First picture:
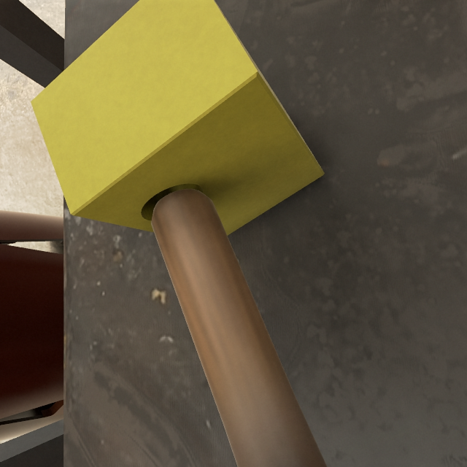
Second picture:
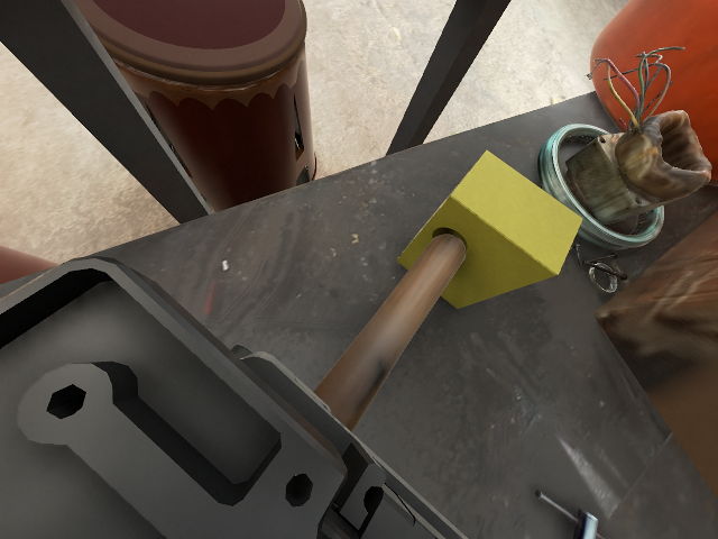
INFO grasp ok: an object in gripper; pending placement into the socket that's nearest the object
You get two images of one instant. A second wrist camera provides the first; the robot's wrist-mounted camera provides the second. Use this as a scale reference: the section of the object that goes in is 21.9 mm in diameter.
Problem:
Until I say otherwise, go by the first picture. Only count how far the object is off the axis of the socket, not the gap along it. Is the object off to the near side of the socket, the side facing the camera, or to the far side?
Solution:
near
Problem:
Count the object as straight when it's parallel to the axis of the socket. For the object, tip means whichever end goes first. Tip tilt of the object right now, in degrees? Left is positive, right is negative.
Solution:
-3°
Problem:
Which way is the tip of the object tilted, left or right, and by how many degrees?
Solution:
Right, 3 degrees
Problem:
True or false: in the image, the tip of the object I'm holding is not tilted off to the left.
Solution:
True
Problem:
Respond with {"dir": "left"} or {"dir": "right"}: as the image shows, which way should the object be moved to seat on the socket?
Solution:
{"dir": "left"}
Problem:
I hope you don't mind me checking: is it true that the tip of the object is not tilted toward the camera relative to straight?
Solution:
Yes
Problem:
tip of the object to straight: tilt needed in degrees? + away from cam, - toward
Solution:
-4°
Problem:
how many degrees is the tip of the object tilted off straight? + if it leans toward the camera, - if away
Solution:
-4°
